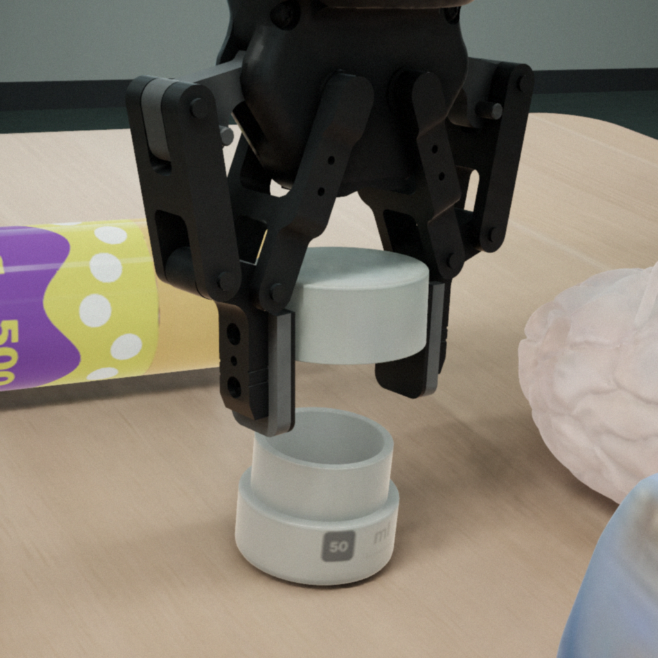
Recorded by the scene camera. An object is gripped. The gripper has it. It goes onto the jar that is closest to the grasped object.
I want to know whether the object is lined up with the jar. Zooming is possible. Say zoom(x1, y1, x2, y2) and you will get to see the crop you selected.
zoom(180, 200, 500, 520)
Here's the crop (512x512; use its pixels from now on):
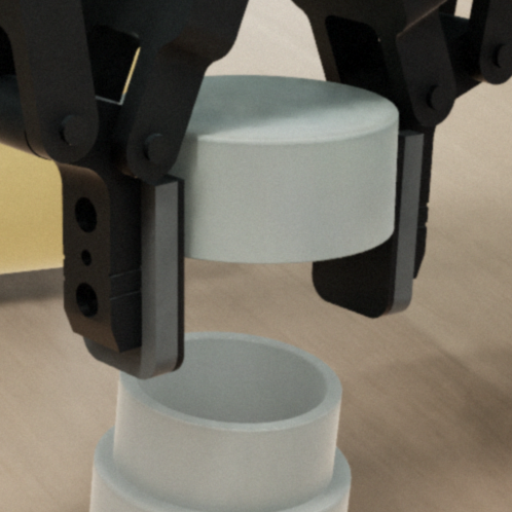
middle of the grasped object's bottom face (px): (253, 223)
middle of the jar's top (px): (231, 377)
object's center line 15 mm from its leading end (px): (255, 146)
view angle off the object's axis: 74°
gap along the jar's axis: 35.0 mm
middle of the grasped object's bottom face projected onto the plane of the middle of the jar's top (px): (236, 388)
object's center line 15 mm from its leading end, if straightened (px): (260, 148)
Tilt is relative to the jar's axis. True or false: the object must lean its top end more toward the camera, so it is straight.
True
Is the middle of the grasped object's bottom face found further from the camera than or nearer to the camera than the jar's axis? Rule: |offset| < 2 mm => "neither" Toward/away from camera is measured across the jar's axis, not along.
nearer
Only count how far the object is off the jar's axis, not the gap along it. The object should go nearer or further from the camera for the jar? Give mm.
Further, 4.7 mm.
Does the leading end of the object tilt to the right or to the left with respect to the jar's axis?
right
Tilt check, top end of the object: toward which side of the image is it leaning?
Left
